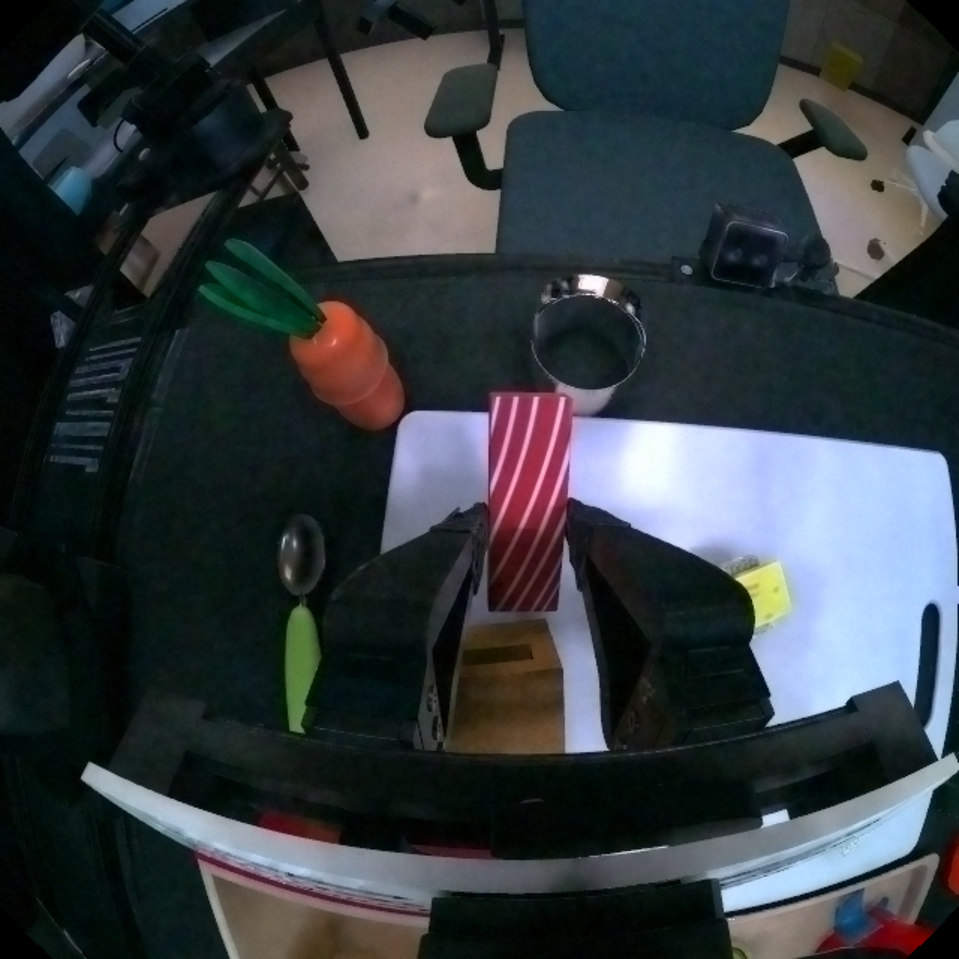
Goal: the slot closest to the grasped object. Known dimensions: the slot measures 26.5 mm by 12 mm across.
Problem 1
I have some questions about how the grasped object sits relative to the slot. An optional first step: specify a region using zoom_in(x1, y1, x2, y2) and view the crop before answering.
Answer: zoom_in(260, 350, 680, 770)
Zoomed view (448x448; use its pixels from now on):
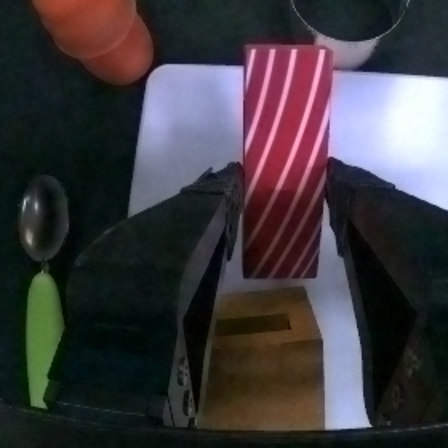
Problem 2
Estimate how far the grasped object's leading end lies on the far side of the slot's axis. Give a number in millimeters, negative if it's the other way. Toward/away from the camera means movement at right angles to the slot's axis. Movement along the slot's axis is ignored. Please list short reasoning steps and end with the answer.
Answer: Leading end at x=278, y=271, slot at x=249, y=325
Gap along the axis ≈ 14.5 mm
Pushed straight in, it lands at x=281, y=308
Its miss has a component of 13.2 px further from the camera
Scale that way ≈ 1.33 px/mm
Offset = 13.2 / 1.33 = 9.9 mm
Answer: 9.9
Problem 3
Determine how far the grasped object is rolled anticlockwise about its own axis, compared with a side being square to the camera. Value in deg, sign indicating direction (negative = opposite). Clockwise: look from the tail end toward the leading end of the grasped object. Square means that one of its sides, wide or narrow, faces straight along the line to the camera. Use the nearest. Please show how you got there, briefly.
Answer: Across its leading end, its midline runs from x=242, y=272 to x=314, y=270
Square to the camera, that would run from x=242, y=269 to x=314, y=273
So it's rolled about 9° anticlockwise
Answer: 9
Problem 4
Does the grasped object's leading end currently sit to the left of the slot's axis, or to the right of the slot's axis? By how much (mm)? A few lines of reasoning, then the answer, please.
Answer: Leading end at x=278, y=271, slot at x=249, y=325
Gap along the axis ≈ 14.5 mm
Pushed straight in, it lands at x=281, y=308
Its miss has a component of 33.1 px to the right
Scale that way ≈ 2.93 px/mm
Offset = 33.1 / 2.93 = 11.3 mm
Answer: right, 11.3 mm
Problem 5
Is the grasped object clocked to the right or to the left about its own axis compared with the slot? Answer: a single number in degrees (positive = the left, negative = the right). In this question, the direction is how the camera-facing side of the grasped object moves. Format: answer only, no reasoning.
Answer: -2
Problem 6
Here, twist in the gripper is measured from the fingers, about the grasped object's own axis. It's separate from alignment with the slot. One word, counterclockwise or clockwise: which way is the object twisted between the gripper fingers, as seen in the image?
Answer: counterclockwise
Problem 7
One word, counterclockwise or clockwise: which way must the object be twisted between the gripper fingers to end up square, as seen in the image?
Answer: clockwise
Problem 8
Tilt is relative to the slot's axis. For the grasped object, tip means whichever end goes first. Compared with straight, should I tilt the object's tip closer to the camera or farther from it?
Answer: Closer to the camera.
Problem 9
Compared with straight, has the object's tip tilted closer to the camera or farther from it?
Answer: Farther from the camera.
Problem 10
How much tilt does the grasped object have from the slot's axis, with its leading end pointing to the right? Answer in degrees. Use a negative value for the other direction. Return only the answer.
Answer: -6
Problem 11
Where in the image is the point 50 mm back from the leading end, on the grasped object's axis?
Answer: x=285, y=132
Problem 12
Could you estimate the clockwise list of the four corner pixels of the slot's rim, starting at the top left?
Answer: x=211, y=320, x=287, y=313, x=291, y=329, x=209, y=337
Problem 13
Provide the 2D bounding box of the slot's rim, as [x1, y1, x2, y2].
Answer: [209, 313, 291, 337]
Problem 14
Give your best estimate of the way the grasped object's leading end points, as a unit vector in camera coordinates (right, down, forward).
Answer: [0.00, 0.95, 0.32]
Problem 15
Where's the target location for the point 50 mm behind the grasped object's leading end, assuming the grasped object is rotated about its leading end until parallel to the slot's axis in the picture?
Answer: x=265, y=126
